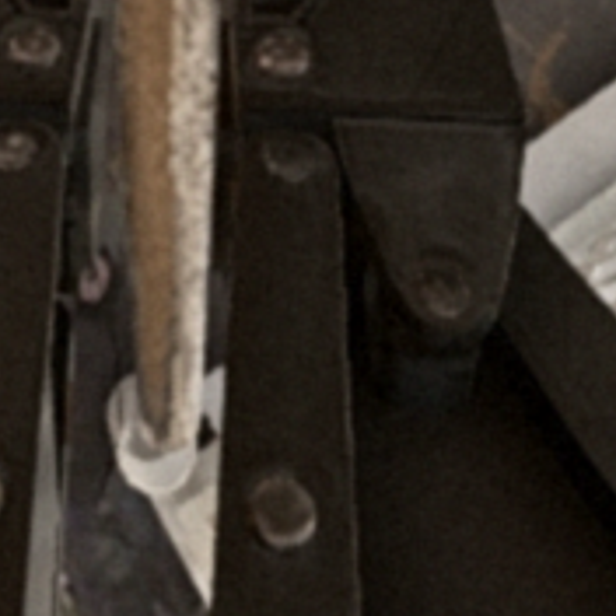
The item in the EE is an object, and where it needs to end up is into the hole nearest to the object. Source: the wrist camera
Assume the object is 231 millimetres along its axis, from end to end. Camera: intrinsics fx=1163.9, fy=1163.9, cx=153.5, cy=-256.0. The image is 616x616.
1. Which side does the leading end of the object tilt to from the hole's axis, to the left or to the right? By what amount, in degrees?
Right, 5°
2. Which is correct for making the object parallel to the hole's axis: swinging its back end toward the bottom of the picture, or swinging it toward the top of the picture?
Down
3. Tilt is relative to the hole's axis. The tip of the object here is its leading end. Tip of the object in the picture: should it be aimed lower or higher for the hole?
higher
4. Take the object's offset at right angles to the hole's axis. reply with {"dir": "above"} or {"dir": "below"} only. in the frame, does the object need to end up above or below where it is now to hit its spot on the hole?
{"dir": "below"}
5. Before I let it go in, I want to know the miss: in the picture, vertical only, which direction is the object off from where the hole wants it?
Up
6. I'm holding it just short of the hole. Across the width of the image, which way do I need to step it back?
To the left.
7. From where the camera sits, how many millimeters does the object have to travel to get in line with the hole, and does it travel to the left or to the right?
2 mm, to the left
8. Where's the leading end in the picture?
x=168, y=417
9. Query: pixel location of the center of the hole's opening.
x=157, y=448
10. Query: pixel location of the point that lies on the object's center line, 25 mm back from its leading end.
x=168, y=381
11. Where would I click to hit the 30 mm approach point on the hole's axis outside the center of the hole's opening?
x=168, y=476
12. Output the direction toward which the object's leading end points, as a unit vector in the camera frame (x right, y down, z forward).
[0.01, 0.73, 0.68]
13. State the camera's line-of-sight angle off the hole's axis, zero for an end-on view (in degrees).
12°
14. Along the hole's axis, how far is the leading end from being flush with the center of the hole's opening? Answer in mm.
Unclear when looking along the axis: roughly 0 to 36 mm. A side view would settle it.
